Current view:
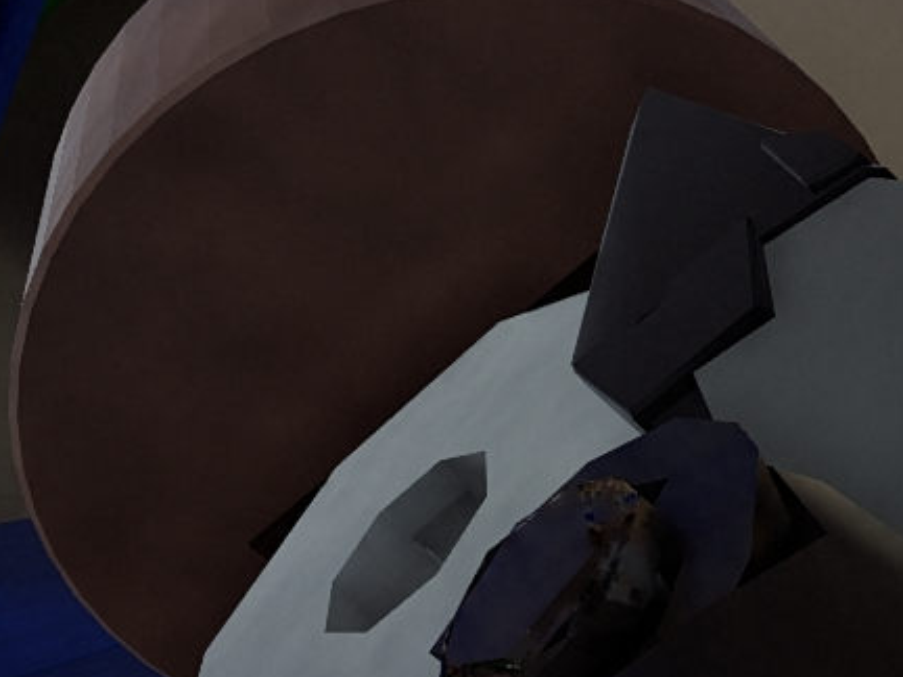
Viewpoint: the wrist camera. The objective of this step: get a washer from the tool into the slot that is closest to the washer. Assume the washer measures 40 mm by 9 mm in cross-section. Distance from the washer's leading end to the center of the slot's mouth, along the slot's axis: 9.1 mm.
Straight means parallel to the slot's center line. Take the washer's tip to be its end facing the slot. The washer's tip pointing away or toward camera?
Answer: away
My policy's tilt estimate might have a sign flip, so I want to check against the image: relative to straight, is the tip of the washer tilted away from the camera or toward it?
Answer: The tip is tilted away from the camera.
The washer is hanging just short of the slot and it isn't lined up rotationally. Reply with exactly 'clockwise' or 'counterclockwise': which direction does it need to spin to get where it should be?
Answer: clockwise
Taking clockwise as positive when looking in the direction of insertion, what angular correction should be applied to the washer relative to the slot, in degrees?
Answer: 2°
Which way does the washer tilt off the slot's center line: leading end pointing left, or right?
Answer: Right
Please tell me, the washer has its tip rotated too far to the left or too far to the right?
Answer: Too far to the right.
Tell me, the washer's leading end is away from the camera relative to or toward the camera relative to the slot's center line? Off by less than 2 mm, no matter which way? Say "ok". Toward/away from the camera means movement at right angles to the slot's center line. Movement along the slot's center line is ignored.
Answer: Toward
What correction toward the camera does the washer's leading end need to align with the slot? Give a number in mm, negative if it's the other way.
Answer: -6.1
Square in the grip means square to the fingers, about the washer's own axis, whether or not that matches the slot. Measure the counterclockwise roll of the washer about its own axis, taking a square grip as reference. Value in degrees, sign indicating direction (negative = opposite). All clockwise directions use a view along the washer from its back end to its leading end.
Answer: -3
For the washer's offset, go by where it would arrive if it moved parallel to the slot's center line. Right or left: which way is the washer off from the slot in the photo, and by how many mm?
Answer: Left, 1.3 mm
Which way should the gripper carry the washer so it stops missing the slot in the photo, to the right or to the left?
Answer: It should carry it to the right.
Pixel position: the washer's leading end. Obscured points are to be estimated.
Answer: (459, 435)
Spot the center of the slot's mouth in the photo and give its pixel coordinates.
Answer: (475, 426)
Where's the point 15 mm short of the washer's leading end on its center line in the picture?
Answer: (459, 544)
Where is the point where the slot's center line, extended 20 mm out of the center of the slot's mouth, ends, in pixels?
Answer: (525, 593)
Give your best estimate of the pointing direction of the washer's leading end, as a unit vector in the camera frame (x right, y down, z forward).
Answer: [0.07, -0.38, 0.92]
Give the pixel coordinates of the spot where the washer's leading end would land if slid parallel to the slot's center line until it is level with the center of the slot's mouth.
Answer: (441, 369)
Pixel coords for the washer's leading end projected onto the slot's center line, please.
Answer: (496, 495)
